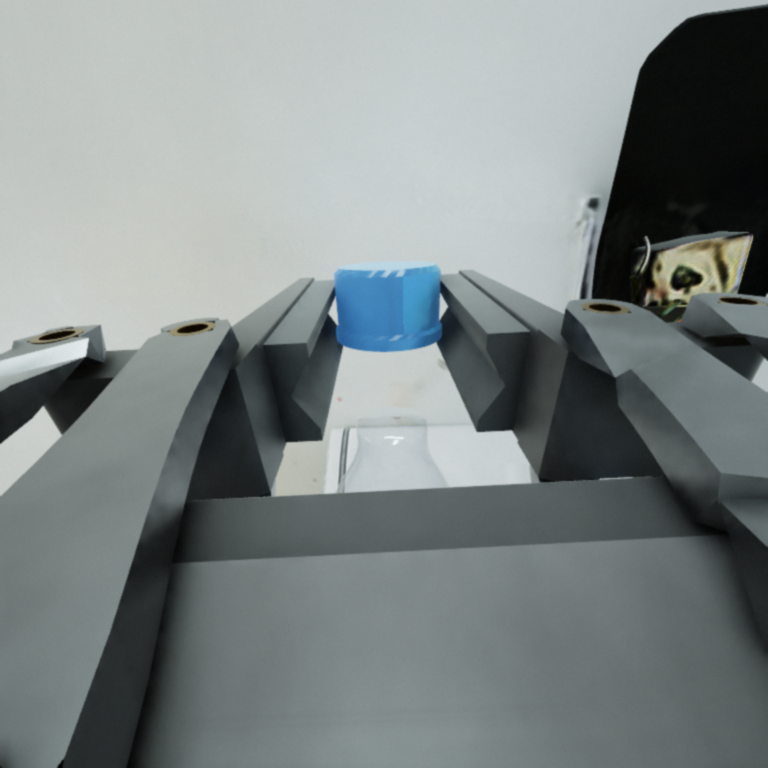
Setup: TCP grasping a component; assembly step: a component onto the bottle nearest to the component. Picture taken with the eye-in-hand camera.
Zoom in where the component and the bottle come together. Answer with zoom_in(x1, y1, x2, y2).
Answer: zoom_in(200, 230, 520, 550)
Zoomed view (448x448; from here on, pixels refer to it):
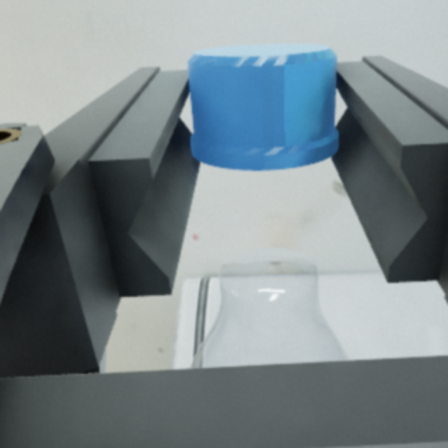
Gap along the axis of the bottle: 33.9 mm

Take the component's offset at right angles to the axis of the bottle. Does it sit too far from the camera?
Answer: No.

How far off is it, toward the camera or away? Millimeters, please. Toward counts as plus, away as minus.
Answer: +2.4 mm
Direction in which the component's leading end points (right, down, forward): [0.04, 0.91, 0.41]
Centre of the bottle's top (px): [268, 270]
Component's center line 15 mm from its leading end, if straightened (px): [262, 78]
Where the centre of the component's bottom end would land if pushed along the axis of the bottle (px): [268, 275]
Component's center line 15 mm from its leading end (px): [262, 78]
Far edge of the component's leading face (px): [264, 129]
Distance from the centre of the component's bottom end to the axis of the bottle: 2.4 mm
